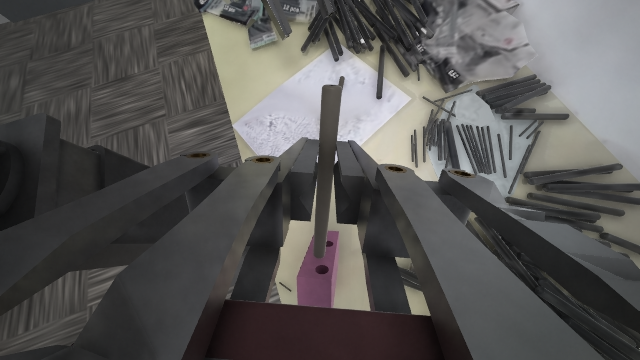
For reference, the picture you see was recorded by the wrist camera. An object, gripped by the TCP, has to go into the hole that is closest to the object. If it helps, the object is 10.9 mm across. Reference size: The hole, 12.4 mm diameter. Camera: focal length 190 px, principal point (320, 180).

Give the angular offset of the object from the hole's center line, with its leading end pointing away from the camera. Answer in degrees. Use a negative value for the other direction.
+18

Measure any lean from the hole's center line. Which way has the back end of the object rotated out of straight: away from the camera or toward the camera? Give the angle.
Toward the camera, 18°

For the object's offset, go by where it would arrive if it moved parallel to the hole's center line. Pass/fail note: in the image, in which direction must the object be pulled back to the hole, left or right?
Right

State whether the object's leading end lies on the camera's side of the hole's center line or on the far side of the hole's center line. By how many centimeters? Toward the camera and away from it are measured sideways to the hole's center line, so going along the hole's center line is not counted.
far side, 0.1 cm

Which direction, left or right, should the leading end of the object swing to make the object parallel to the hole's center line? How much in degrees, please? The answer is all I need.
right, 3 degrees

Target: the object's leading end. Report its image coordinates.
(319, 254)

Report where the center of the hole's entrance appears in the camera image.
(321, 269)

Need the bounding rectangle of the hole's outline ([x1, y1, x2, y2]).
[315, 264, 328, 274]

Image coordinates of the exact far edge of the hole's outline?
(321, 264)

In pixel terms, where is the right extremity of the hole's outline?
(328, 269)

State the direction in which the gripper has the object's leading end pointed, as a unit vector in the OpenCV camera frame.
[-0.05, 0.85, 0.52]

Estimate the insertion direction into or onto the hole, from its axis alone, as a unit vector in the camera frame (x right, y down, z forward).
[0.01, 0.97, 0.23]

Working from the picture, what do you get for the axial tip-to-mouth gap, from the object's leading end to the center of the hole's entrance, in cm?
1.5 cm

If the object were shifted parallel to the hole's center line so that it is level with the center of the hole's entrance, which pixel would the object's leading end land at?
(319, 268)

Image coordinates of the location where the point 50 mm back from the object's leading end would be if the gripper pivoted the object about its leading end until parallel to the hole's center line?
(318, 202)
